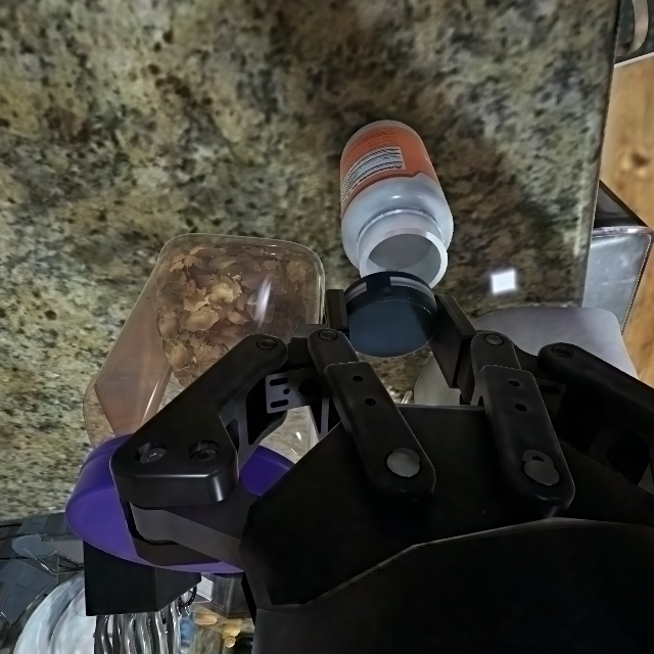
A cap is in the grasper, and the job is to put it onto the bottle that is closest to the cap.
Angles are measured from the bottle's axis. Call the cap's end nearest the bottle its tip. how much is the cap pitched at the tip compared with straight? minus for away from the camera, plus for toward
+7°

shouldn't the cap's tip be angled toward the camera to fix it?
no

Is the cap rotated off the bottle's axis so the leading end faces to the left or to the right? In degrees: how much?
Right, 1°

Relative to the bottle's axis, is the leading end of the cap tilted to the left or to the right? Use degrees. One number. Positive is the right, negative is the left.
1

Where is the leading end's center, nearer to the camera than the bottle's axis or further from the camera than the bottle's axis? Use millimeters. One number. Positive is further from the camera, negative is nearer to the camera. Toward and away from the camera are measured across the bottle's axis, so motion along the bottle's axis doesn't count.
9

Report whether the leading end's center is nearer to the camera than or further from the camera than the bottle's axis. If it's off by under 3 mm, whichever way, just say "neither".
Further
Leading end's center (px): (386, 304)
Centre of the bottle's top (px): (403, 266)
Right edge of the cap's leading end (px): (434, 297)
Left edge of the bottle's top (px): (359, 274)
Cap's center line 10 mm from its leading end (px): (388, 323)

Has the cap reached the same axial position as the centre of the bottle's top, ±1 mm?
No
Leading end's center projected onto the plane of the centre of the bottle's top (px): (383, 286)
